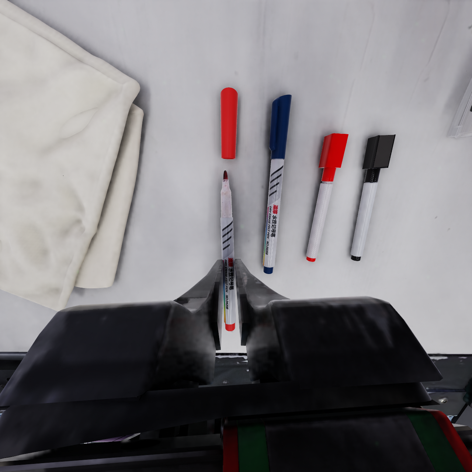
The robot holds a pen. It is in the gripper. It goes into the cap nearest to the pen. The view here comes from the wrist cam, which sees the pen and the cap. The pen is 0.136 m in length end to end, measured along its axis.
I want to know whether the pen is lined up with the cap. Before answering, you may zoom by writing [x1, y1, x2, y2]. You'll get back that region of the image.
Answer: [160, 130, 260, 230]
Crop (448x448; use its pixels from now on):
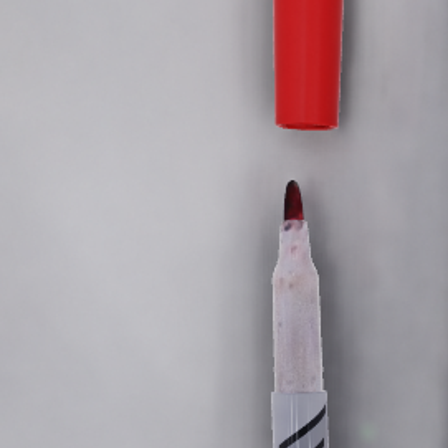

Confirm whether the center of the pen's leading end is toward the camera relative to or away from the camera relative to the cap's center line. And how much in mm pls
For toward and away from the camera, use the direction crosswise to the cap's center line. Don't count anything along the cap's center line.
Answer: Can't tell exactly from this view: somewhere between 6.0 mm toward and 7.0 mm away. I'd look again from closer, or from another side.

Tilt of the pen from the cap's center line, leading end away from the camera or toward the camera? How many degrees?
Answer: Away, 10 deg

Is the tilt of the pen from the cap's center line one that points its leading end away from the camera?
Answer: Yes

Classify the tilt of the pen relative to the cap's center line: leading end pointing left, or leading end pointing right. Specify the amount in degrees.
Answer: Left, 2 deg

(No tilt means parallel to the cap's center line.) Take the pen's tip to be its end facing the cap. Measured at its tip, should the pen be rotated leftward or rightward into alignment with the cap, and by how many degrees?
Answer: Rightward, 2°
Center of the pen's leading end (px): [292, 180]
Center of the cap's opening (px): [306, 127]
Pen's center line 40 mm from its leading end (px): [299, 412]
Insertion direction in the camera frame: [0.03, -0.94, -0.33]
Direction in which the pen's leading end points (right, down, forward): [-0.02, -0.99, -0.17]
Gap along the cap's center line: 8.7 mm
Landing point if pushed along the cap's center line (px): [292, 125]
